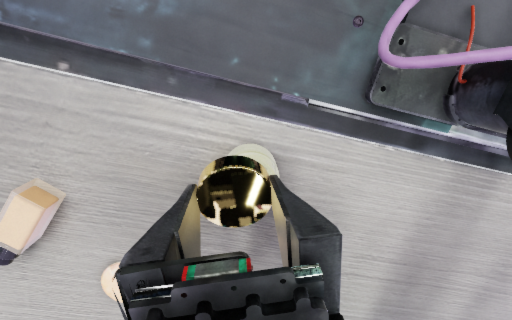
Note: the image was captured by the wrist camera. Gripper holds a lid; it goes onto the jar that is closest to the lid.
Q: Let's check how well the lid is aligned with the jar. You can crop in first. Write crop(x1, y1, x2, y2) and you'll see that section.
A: crop(180, 90, 340, 250)
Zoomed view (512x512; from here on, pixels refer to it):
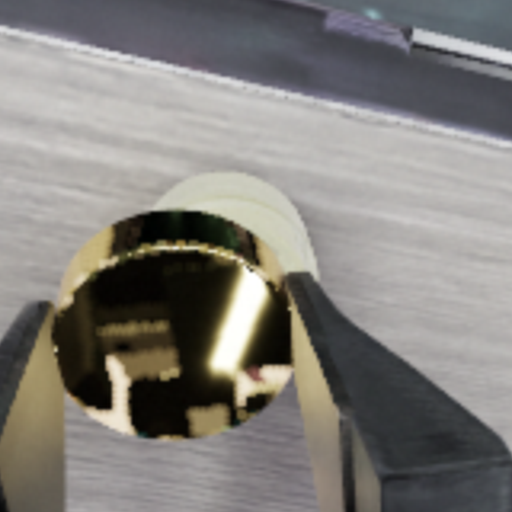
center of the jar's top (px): (227, 305)
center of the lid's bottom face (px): (175, 309)
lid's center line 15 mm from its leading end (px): (176, 349)
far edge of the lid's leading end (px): (177, 397)
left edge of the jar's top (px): (139, 306)
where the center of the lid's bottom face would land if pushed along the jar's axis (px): (178, 266)

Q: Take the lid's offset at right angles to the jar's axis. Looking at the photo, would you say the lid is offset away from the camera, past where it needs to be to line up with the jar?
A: No

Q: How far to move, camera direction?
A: 11.5 mm away from the camera.

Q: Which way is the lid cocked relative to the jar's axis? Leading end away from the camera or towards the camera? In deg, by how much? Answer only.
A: towards, 11 deg
